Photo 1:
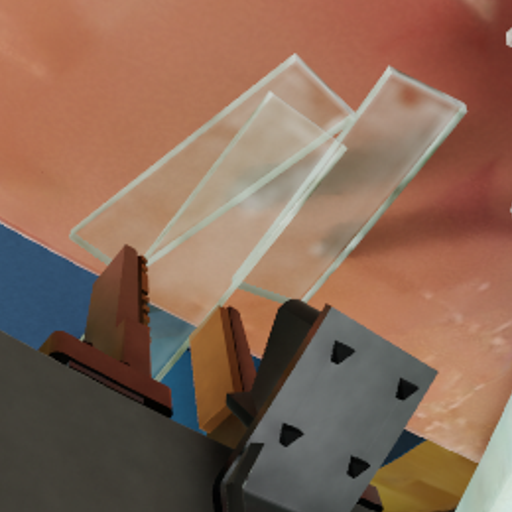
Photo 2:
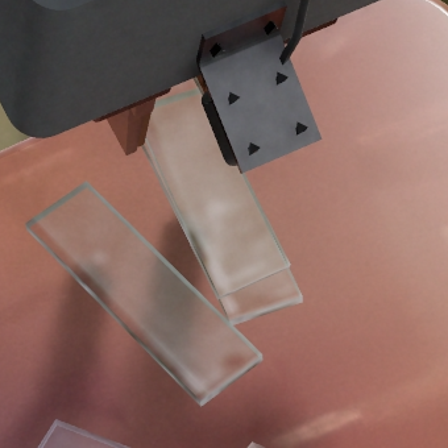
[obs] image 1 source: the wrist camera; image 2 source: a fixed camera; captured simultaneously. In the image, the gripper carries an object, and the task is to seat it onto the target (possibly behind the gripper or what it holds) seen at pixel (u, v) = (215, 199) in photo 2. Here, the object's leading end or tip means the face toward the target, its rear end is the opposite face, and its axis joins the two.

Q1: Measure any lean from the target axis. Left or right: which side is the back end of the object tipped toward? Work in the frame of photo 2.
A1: Right
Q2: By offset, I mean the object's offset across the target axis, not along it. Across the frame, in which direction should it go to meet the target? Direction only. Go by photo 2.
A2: right
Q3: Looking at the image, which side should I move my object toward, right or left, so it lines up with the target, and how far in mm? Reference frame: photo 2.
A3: Right, 7.3 mm
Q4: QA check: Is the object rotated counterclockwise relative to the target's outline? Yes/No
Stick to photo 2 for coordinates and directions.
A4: Yes
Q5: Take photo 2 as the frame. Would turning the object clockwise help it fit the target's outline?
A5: Yes.
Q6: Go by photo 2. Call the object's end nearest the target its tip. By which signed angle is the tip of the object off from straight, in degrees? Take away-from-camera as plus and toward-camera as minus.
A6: +19°
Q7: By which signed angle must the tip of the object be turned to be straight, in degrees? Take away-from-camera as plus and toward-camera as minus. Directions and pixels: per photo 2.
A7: -19°
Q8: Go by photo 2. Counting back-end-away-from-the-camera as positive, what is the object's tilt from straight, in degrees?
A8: -19 degrees
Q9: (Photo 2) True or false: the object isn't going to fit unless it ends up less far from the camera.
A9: True
